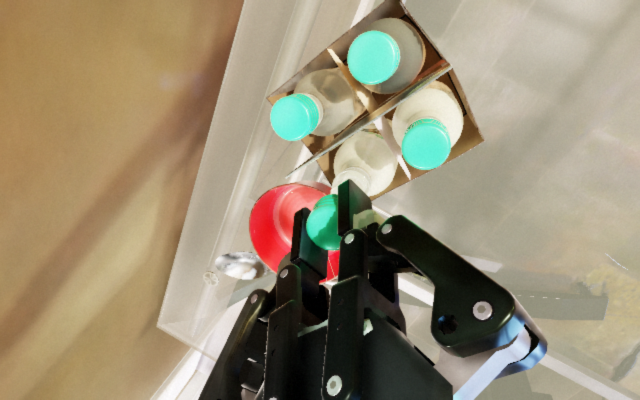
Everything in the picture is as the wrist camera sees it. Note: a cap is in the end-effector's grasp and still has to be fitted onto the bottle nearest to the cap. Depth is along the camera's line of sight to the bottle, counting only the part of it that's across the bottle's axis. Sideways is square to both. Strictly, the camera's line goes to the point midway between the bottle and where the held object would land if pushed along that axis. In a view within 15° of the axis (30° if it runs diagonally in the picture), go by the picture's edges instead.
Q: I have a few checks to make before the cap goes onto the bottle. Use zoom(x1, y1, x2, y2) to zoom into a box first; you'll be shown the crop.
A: zoom(290, 170, 390, 270)
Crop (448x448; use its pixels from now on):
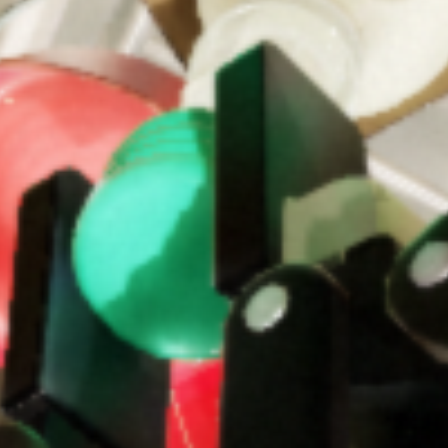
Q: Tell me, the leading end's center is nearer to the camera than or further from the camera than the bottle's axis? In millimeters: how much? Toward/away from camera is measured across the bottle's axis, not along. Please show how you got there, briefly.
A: Leading end at (207, 200), bottle at (247, 127)
Gap along the axis ≈ 24.5 mm
Pushed straight on, it lands at (250, 126)
Its miss has a component of 2.1 px nearer to the camera
Scale that way ≈ 6.68 px/mm
Offset = 2.1 / 6.68 = 0.3 mm
So: Nearer, 0.3 mm
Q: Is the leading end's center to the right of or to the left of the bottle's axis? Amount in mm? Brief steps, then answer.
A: Leading end at (207, 200), bottle at (247, 127)
Gap along the axis ≈ 24.5 mm
Pushed straight on, it lands at (250, 126)
Its miss has a component of 2.0 px to the right
Scale that way ≈ 7.38 px/mm
Offset = 2.0 / 7.38 = 0.3 mm
So: Right, 0.3 mm
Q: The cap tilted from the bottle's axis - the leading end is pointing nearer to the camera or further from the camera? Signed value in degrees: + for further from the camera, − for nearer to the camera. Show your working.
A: Leading end at (207, 200)
10 mm back along its center line: (191, 239)
If it were straight, that would be at (187, 235)
The difference has a component of 1.1 px further from the camera
At about 7.49 px/mm, that's 1.1 / 7.49 = 0.1 mm
Its back end leans asin(0.1 / 10) = 1° that way, so its leading end points nearer to the camera
So: -1
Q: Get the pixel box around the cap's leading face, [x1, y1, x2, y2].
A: [105, 104, 312, 291]
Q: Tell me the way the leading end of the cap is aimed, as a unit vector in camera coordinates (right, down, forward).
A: [0.23, -0.42, 0.88]
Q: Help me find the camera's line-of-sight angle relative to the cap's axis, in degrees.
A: 29 degrees
